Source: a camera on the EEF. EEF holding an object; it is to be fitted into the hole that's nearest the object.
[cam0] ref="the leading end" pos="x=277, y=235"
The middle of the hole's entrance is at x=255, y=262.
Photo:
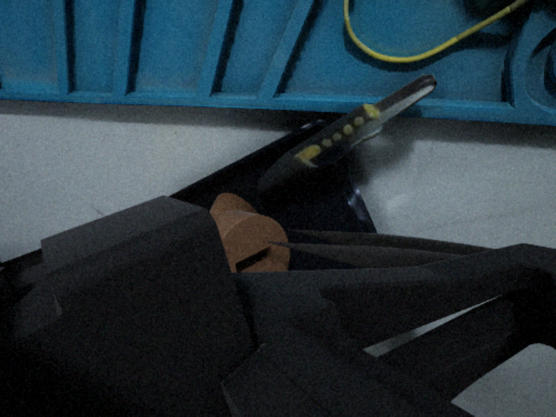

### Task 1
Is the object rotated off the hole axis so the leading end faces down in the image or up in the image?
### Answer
Down

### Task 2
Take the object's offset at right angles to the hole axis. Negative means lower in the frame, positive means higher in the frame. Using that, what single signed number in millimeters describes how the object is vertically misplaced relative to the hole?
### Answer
+14 mm

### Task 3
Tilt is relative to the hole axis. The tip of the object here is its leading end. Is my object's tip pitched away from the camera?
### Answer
No.

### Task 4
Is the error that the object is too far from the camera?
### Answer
Yes

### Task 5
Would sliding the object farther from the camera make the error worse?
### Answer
Yes

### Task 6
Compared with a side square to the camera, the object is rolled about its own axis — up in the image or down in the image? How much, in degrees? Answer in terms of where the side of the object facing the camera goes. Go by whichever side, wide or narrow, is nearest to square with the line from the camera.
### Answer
28° down

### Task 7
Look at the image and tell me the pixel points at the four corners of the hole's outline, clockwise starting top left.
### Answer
x=234, y=263, x=270, y=245, x=273, y=260, x=238, y=279

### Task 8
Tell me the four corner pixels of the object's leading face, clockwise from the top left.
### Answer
x=266, y=241, x=288, y=228, x=288, y=230, x=267, y=242

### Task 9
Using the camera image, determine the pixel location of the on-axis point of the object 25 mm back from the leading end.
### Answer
x=328, y=243

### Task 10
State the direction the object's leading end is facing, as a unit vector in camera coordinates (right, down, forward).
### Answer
[-0.74, -0.06, 0.67]

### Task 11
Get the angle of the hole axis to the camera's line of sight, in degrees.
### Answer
39

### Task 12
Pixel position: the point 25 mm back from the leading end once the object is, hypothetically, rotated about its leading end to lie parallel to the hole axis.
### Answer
x=322, y=247

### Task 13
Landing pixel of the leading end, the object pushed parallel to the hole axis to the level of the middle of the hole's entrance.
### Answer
x=269, y=233

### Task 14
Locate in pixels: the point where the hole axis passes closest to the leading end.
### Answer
x=263, y=265
